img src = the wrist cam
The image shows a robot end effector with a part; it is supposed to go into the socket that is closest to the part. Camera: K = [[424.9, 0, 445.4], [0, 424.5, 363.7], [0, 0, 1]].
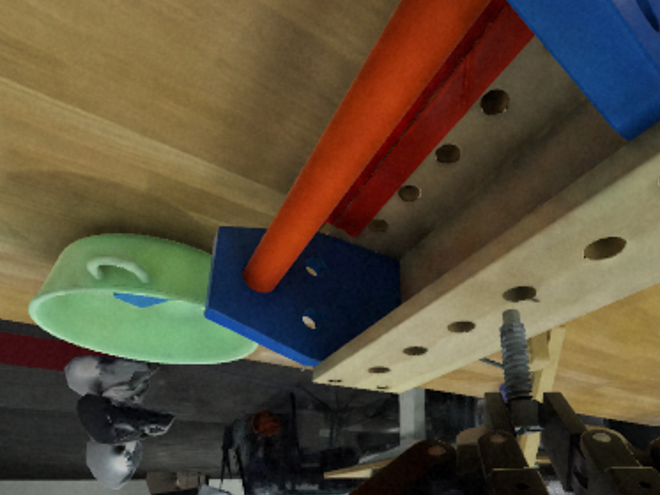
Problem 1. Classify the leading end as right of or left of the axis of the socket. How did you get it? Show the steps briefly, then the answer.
Leading end at (510, 312), socket at (519, 294)
Gap along the axis ≈ 6.6 mm
Pushed straight in, it lands at (509, 298)
Its miss has a component of 10.9 px left
Scale that way ≈ 2.36 px/mm
Offset = 10.9 / 2.36 = 4.6 mm
=> left

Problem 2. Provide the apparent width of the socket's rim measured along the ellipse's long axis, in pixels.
34

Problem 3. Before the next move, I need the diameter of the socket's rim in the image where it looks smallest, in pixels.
15

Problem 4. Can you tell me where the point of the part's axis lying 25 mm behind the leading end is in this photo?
(516, 367)

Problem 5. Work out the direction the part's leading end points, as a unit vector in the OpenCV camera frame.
[-0.04, -0.94, 0.33]

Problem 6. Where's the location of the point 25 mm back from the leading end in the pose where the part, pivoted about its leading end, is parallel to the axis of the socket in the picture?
(516, 367)
